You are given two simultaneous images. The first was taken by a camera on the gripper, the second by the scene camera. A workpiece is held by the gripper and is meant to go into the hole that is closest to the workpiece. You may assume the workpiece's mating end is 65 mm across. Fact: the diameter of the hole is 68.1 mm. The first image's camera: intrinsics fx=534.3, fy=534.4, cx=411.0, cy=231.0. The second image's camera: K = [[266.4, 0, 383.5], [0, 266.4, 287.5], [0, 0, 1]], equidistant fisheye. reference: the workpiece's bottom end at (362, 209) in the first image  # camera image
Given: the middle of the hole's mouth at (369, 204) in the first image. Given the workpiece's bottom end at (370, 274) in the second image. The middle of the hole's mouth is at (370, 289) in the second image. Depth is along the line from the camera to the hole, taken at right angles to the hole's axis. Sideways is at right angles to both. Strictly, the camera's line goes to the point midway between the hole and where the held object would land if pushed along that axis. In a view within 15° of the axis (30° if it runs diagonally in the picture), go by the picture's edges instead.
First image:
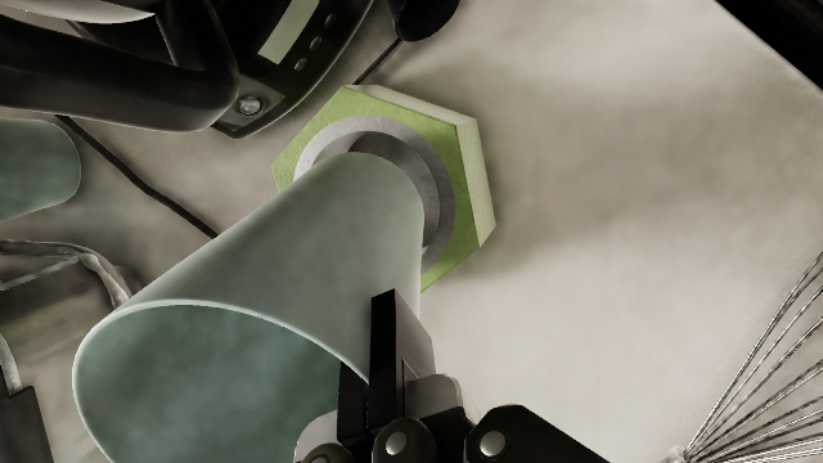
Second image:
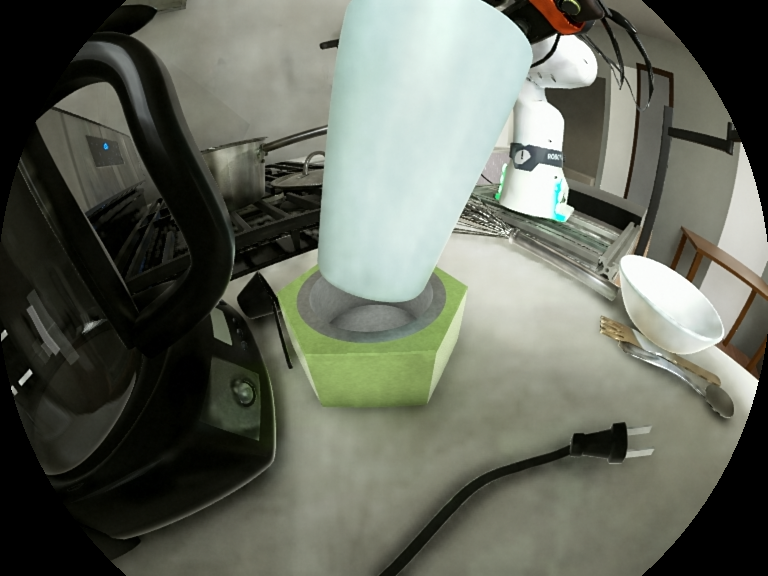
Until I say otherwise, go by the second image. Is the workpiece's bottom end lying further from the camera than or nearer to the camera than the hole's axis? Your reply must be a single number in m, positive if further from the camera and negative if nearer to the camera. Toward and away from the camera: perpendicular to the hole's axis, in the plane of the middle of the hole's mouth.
0.000
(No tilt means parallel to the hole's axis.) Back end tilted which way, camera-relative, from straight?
Away from the camera.
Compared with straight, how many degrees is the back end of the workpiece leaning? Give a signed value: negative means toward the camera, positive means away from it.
+5°
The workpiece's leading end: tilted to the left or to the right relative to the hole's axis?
left
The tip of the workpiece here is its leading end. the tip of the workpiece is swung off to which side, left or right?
left
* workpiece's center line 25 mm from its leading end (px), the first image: (347, 236)
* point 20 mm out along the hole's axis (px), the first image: (351, 213)
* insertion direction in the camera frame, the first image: [0.32, -0.25, 0.91]
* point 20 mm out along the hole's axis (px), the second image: (369, 256)
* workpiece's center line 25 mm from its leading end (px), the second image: (382, 230)
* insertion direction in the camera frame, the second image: [0.02, 0.83, 0.56]
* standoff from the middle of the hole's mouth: 0.009 m
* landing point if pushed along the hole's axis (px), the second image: (371, 289)
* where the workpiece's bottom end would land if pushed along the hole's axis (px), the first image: (370, 204)
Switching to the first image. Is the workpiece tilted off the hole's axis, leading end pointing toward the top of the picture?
yes
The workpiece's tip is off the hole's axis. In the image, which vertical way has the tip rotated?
Up
